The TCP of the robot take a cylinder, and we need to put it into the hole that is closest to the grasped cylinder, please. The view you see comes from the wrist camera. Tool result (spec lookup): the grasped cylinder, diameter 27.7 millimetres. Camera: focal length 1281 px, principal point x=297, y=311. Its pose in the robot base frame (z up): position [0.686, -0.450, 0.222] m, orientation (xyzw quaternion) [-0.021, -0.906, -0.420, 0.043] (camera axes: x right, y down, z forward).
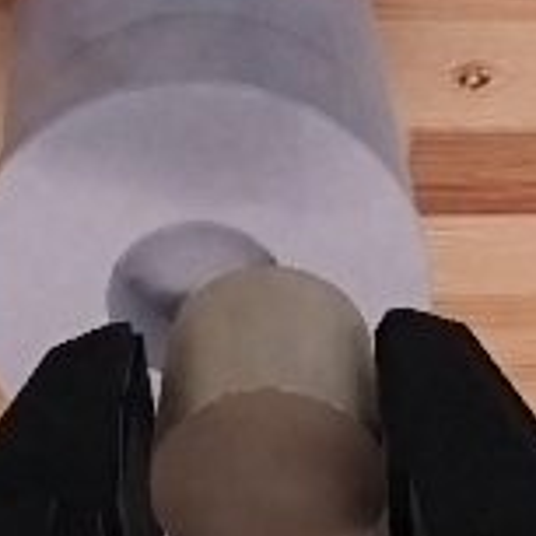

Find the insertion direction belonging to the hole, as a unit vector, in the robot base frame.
[-0.06, 0.34, -0.94]

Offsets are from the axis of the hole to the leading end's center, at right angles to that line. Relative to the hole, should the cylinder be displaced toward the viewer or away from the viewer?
Away from the viewer

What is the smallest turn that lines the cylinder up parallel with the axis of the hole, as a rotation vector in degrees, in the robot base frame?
[-1, -1, 0]

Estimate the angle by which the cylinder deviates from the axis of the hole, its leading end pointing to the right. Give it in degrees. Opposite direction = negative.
+1

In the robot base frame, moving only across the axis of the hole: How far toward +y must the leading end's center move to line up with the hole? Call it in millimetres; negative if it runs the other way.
+12

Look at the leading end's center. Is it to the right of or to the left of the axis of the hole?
Right

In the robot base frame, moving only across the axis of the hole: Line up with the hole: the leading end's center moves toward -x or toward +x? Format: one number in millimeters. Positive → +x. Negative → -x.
+12
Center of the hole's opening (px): x=198, y=303
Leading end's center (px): x=269, y=355
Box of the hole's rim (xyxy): [106, 220, 290, 380]
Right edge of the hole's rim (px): x=290, y=307
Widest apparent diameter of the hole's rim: 184 px
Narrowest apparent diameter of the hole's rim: 159 px
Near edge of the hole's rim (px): x=200, y=220
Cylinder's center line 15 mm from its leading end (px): x=269, y=417
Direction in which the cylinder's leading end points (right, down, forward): [-0.02, -0.49, 0.87]
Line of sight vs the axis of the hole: 30°
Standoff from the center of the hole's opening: 37 mm
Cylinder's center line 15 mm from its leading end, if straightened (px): x=270, y=419
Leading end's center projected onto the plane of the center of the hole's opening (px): x=267, y=232
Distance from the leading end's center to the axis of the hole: 17 mm
